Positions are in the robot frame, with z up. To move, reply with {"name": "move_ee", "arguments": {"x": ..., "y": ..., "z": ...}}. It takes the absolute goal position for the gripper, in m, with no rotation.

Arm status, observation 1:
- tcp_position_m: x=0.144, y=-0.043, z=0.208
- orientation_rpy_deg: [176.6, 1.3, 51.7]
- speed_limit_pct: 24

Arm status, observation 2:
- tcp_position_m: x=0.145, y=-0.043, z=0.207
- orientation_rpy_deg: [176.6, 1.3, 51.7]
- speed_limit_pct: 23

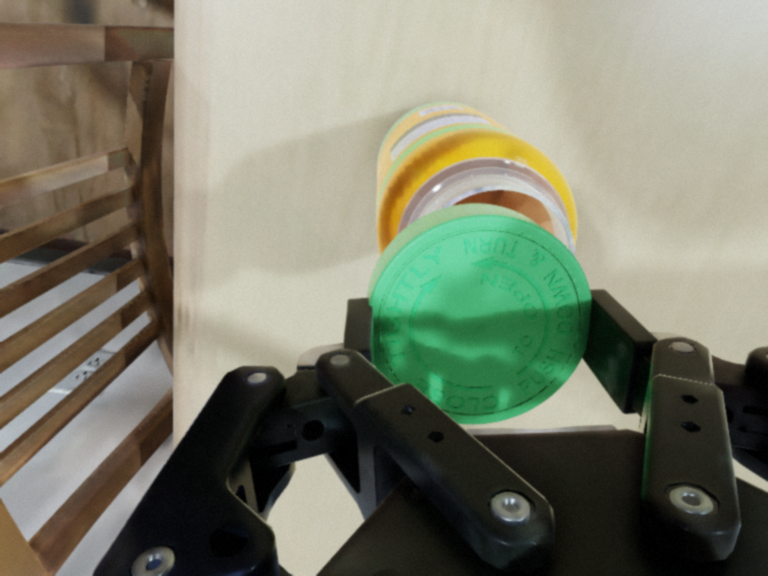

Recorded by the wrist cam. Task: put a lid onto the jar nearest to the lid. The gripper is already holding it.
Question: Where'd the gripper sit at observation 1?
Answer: x=0.144, y=-0.043, z=0.208
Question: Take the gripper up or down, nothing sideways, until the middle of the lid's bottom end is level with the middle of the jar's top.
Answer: {"name": "move_ee", "arguments": {"x": 0.145, "y": -0.043, "z": 0.182}}
